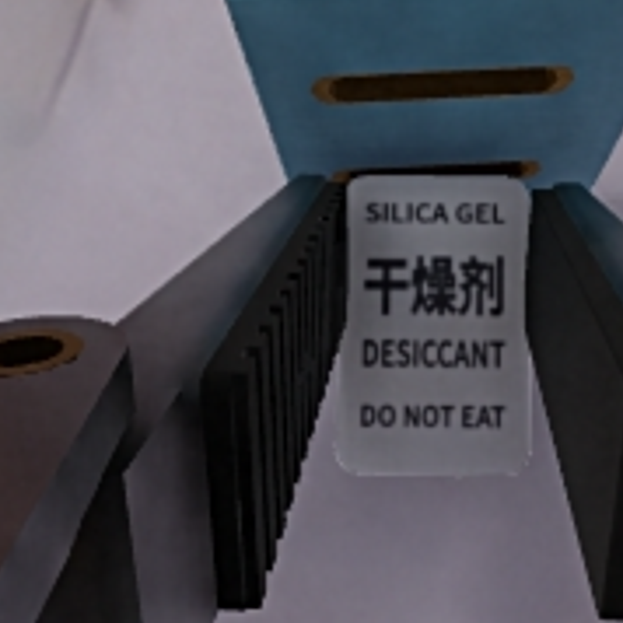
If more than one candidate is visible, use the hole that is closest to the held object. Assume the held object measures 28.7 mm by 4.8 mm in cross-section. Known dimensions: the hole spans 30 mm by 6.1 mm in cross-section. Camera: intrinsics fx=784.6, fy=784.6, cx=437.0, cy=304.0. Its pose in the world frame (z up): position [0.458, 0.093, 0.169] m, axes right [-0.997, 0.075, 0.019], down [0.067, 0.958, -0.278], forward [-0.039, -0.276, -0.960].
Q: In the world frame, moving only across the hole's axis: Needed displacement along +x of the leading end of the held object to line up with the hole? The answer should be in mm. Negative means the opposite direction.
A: -0.4
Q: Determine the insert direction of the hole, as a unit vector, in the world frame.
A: [0.00, -1.00, 0.00]
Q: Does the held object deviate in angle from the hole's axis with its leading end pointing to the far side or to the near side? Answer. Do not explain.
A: near side
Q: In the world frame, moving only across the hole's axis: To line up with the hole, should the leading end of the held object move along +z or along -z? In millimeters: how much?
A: -z, 5.9 mm
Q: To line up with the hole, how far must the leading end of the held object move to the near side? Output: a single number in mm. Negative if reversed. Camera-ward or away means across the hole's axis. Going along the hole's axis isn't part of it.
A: -5.9
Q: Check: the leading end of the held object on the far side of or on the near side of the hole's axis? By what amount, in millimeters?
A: near side, 5.9 mm
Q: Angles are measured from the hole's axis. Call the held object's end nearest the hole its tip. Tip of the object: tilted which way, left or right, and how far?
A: 5° to the right
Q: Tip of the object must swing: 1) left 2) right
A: 1
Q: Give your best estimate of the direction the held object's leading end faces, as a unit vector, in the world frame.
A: [-0.09, -0.99, 0.14]
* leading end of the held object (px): [436, 175]
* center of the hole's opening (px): [436, 174]
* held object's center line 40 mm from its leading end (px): [432, 439]
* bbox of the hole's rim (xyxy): [343, 162, 528, 186]
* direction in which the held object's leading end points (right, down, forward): [0.01, -0.99, 0.14]
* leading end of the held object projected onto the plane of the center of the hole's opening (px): [434, 157]
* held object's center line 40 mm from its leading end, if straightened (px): [457, 437]
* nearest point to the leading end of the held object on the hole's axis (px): [437, 191]
